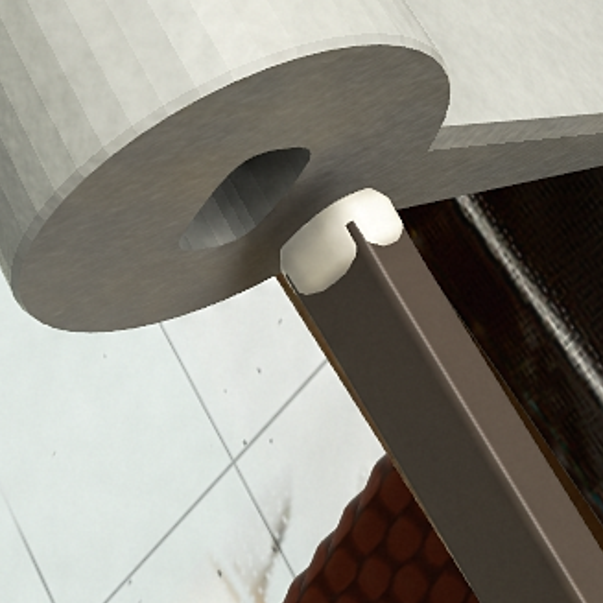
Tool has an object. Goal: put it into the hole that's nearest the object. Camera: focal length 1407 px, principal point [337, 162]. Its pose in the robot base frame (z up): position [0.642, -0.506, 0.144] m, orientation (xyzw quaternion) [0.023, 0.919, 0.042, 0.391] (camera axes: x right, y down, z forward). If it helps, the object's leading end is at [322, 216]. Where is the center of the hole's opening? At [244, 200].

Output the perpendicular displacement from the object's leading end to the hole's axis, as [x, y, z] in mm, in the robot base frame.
[1.1, 0.8, 4.3]
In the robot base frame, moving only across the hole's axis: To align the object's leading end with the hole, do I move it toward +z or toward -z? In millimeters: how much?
4.3 mm +z
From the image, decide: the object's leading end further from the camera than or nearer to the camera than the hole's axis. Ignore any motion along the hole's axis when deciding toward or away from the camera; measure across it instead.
Further
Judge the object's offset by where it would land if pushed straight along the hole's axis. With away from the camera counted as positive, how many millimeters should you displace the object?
-2.1 mm
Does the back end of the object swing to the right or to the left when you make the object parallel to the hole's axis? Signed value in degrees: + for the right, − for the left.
-1
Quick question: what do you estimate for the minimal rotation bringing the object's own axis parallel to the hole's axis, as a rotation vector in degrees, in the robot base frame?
[7, 5, 7]
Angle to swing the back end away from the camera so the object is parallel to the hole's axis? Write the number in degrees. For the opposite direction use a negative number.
-11
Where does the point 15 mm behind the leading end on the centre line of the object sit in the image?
[439, 409]
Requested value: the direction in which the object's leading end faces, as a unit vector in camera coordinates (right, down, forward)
[-0.51, -0.84, 0.20]
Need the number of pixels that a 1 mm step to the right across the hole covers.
15.0
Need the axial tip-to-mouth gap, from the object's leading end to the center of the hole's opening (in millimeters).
2.9
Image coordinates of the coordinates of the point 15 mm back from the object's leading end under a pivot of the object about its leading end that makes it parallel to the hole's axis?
[433, 406]
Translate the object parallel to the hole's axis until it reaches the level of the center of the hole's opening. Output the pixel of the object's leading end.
[301, 181]
